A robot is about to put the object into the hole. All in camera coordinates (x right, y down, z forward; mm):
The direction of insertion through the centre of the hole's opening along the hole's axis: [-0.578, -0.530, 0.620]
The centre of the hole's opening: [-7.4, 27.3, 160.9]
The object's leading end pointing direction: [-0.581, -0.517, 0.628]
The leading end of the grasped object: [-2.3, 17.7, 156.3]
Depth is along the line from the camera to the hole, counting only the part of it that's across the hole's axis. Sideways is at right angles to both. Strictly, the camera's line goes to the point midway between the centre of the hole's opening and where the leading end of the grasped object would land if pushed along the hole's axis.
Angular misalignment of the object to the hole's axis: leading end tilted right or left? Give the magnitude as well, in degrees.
1° left

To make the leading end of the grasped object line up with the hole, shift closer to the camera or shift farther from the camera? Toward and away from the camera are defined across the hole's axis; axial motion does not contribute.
farther

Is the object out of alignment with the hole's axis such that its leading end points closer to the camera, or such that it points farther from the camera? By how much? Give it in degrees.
1° farther

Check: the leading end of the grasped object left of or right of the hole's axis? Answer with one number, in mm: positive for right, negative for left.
9.6
